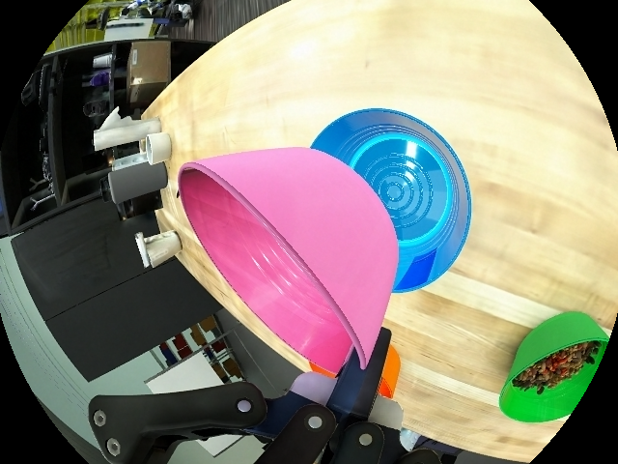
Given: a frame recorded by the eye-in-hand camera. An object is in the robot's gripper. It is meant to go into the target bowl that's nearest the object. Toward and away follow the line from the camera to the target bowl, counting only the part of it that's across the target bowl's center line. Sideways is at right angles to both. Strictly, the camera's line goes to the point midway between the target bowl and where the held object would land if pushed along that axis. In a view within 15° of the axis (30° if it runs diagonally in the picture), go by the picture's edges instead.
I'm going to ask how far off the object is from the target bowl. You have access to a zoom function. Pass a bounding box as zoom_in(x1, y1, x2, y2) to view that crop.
zoom_in(100, 10, 480, 390)
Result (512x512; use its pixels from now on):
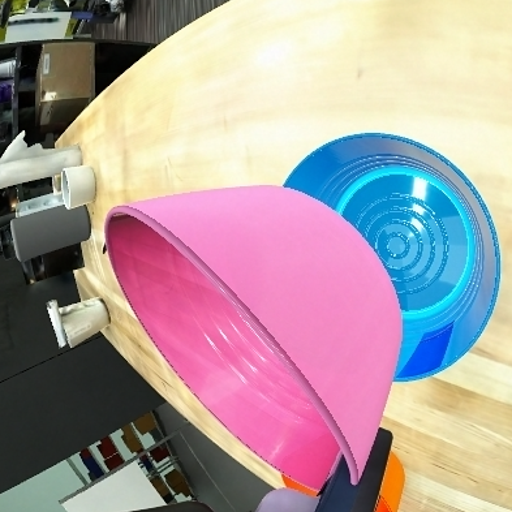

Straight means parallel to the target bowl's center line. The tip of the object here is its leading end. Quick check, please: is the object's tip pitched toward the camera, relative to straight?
Yes

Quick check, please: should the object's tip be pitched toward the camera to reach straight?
No

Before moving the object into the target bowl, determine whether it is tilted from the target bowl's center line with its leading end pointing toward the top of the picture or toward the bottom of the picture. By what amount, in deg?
10° up

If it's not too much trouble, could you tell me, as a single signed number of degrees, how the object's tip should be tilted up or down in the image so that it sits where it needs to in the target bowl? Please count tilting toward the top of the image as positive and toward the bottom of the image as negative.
-10°

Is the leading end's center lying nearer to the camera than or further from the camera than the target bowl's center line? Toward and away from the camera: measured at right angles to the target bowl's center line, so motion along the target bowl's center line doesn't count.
Further
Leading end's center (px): [295, 295]
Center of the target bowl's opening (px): [367, 267]
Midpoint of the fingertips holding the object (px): [365, 441]
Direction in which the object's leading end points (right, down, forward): [0.65, -0.55, 0.52]
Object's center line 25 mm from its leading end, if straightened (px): [253, 319]
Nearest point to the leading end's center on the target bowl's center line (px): [333, 288]
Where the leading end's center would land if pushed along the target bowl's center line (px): [334, 274]
